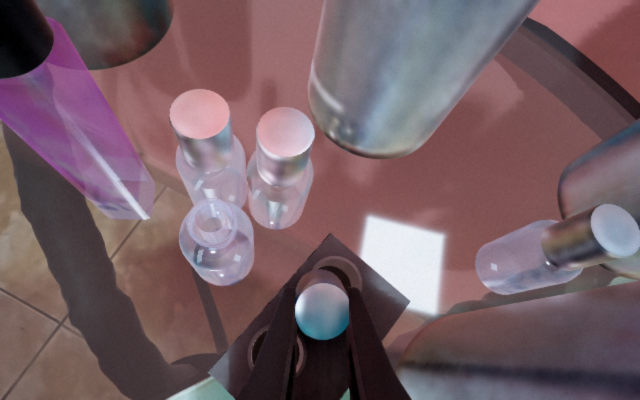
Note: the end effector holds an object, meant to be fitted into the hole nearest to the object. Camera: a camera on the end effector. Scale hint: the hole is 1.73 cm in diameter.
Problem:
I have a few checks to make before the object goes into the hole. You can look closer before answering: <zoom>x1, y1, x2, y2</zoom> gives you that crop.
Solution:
<zoom>240, 230, 400, 390</zoom>
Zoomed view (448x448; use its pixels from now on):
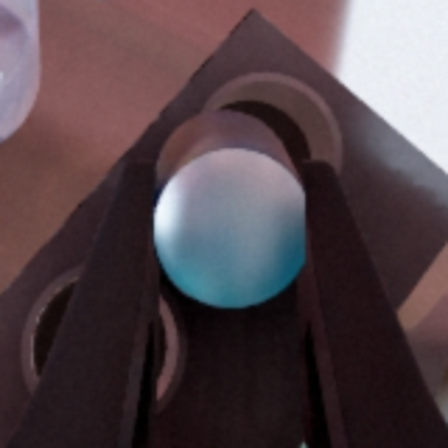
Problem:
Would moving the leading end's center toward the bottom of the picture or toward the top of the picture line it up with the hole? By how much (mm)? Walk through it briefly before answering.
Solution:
Leading end at [223, 178], hole at [268, 147]
Gap along the axis ≈ 4.3 mm
Pushed straight in, it lands at [218, 182]
Its miss has a component of 35.7 px toward the bottom of the picture
Scale that way ≈ 8.03 px/mm
Offset = 35.7 / 8.03 = 4.4 mm
So: 4.4 mm up
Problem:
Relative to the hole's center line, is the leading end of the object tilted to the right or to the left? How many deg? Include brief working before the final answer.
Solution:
Leading end at [223, 178]
20 mm back along its center line: [232, 223]
If it were straight, that would be at [251, 153]
The difference has a component of 17.4 px to the left
At about 9.47 px/mm, that's 17.4 / 9.47 = 1.8 mm
Its rear end leans asin(1.8 / 20) = 5° that way, so its leading end points to the right
So: 5 degrees right
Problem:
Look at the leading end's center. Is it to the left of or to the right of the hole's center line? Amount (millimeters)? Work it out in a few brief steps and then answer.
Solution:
Leading end at [223, 178], hole at [268, 147]
Gap along the axis ≈ 4.3 mm
Pushed straight in, it lands at [218, 182]
Its miss has a component of 50.3 px to the left
Scale that way ≈ 7.8 px/mm
Offset = 50.3 / 7.8 = 6.4 mm
So: 6.4 mm left
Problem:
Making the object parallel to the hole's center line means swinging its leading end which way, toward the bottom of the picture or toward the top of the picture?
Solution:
down
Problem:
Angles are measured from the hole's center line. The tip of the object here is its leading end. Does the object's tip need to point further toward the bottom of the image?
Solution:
Yes
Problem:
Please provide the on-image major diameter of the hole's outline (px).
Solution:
138
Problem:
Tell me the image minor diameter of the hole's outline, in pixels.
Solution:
131
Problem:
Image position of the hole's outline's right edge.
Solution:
[334, 149]
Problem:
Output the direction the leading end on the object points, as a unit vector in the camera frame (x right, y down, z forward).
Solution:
[-0.05, 0.00, 1.00]
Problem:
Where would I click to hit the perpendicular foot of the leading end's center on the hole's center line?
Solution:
[274, 142]
